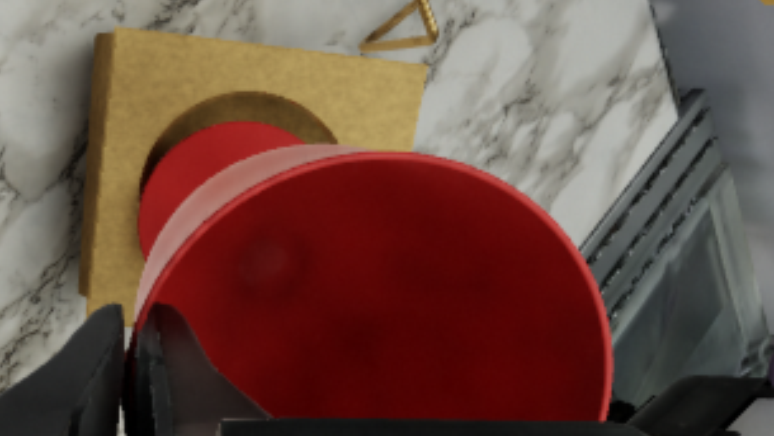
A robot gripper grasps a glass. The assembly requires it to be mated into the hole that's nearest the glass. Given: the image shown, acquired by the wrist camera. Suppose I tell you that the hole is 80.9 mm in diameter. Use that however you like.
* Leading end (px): (239, 223)
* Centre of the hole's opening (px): (245, 200)
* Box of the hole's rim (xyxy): [138, 91, 351, 303]
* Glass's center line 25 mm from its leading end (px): (249, 236)
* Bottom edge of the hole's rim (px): (242, 303)
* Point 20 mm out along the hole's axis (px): (253, 209)
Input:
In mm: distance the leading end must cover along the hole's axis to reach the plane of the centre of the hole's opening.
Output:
Can't tell exactly when looking along the axis: about 0 to 19 mm. A side view would settle it.
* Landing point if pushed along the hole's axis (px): (238, 222)
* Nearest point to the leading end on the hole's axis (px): (246, 201)
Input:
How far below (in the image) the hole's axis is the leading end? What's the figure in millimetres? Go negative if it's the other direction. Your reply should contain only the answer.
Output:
8.3
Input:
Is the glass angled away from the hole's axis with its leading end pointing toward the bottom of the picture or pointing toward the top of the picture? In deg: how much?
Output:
0 degrees
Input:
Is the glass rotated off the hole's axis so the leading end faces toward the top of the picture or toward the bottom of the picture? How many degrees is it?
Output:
0 degrees
